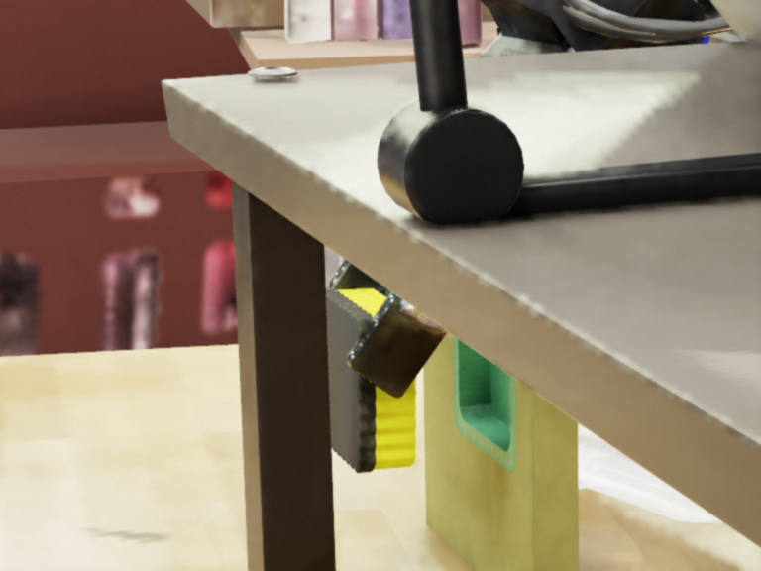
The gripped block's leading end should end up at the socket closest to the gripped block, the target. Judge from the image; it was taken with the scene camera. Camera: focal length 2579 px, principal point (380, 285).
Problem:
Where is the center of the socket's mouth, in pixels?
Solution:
(483, 359)
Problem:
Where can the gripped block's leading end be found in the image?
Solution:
(393, 375)
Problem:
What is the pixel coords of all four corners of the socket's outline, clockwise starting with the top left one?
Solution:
(457, 267), (508, 297), (510, 455), (459, 417)
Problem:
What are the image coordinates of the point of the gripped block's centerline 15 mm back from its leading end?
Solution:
(349, 378)
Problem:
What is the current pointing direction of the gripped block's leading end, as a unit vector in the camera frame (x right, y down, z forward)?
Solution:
[0.96, -0.05, 0.28]
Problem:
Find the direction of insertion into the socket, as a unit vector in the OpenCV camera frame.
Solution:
[0.96, -0.08, 0.27]
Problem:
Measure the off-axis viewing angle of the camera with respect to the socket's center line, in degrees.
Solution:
72.0°
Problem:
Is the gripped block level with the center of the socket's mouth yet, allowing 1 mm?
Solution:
no
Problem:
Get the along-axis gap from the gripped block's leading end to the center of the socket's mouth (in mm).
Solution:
31 mm
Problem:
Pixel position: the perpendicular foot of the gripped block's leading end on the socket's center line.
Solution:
(393, 367)
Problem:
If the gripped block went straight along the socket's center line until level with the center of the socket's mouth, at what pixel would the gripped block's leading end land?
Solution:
(484, 367)
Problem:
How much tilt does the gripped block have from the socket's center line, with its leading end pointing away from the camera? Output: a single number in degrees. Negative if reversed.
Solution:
0.4
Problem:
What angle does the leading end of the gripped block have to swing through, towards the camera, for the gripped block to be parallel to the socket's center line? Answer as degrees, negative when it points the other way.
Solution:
0.4
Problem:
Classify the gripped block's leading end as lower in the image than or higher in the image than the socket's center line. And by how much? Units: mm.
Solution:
lower, 3 mm
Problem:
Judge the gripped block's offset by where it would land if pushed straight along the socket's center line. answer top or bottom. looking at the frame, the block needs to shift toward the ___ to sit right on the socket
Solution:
top
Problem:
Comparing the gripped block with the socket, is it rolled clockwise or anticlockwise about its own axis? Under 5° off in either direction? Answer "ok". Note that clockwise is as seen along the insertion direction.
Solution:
ok
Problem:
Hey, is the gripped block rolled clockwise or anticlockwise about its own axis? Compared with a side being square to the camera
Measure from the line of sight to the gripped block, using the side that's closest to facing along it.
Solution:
clockwise
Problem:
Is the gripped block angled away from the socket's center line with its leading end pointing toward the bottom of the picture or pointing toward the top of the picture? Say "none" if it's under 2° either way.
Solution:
none
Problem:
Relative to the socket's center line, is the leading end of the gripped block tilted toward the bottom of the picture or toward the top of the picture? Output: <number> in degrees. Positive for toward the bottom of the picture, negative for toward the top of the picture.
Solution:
1.3
